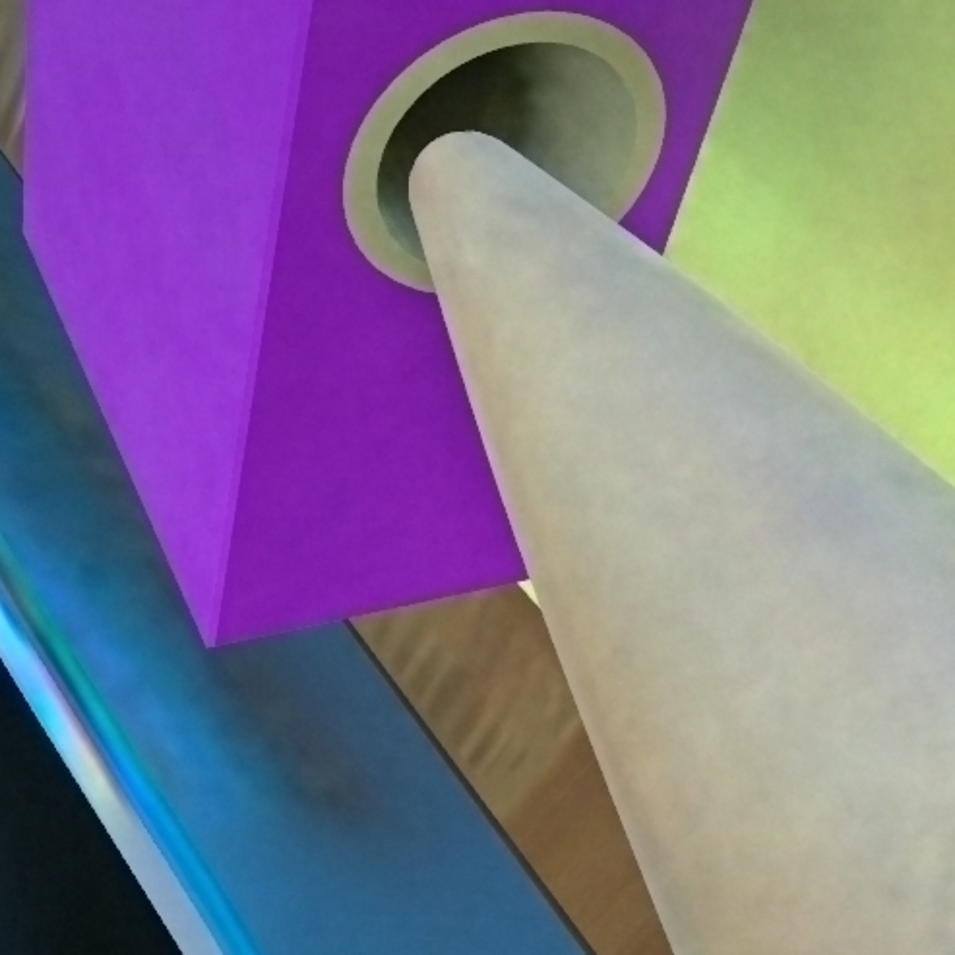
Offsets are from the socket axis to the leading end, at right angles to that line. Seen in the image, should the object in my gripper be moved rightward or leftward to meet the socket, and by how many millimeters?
Rightward, 2.6 mm
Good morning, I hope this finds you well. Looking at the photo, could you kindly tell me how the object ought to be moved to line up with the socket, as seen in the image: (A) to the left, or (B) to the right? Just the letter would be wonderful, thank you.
B
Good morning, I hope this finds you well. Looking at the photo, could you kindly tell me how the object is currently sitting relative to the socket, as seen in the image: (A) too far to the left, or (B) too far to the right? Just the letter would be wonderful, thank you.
A
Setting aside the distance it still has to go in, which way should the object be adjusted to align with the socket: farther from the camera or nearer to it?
Farther
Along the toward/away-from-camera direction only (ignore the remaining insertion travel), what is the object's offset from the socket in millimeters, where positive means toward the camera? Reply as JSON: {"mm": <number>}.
{"mm": 8.9}
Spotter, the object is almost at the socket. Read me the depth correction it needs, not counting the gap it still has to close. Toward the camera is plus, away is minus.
-8.9 mm
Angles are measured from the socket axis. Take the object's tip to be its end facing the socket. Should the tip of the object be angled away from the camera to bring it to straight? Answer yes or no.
yes
